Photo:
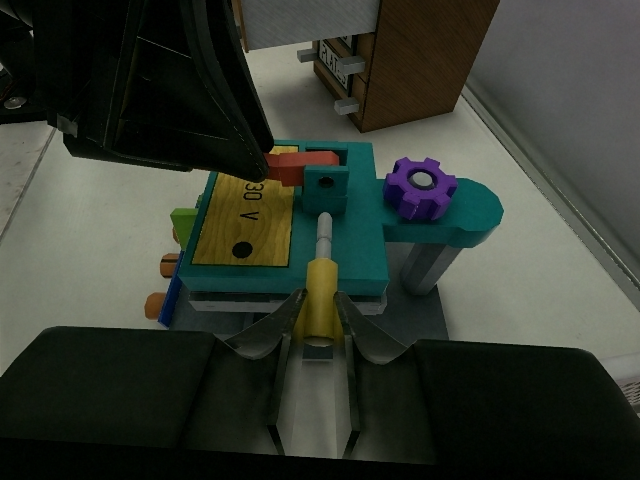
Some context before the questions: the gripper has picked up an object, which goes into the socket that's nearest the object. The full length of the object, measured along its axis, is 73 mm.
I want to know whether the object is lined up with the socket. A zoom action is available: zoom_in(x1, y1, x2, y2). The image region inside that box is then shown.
zoom_in(250, 140, 380, 270)
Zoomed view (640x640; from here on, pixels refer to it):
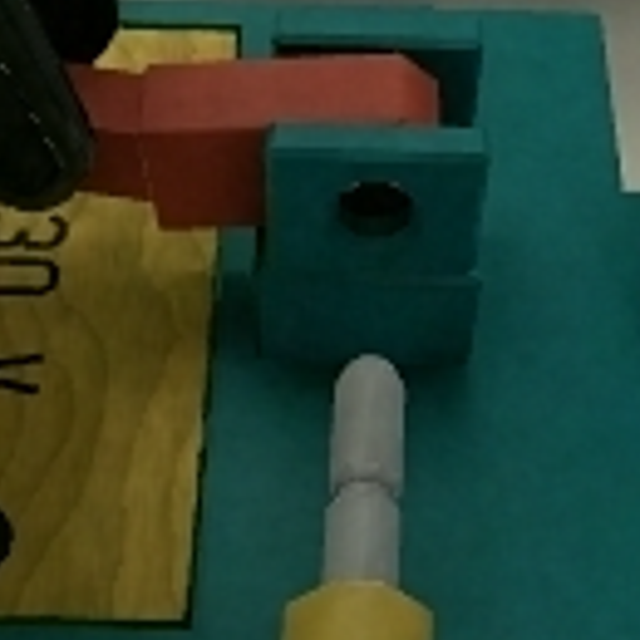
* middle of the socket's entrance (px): [374, 218]
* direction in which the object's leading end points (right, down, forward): [0.05, -0.82, 0.58]
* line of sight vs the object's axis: 50.0°
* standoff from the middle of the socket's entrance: 26.5 mm
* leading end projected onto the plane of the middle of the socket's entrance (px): [375, 206]
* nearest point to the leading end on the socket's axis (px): [370, 379]

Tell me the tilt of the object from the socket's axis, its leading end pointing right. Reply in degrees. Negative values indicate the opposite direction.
+1.1

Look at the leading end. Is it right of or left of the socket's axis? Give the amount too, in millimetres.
0.0 mm

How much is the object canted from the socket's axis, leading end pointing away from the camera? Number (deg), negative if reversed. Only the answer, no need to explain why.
+1.1
